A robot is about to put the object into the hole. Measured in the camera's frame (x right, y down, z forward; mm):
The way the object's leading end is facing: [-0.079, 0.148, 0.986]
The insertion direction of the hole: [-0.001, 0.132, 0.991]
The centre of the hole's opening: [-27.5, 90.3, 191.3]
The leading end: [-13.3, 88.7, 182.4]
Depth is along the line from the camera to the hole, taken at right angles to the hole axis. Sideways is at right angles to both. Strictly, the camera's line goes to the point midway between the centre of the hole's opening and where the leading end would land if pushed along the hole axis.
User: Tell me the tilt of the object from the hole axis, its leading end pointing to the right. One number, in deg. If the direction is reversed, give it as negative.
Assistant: -4
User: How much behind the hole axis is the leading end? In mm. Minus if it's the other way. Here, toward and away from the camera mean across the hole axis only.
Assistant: -4.6
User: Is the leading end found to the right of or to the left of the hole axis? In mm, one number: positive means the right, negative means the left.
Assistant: +13.4
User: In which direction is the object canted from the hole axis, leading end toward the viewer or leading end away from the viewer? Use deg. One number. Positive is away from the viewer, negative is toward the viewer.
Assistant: +2
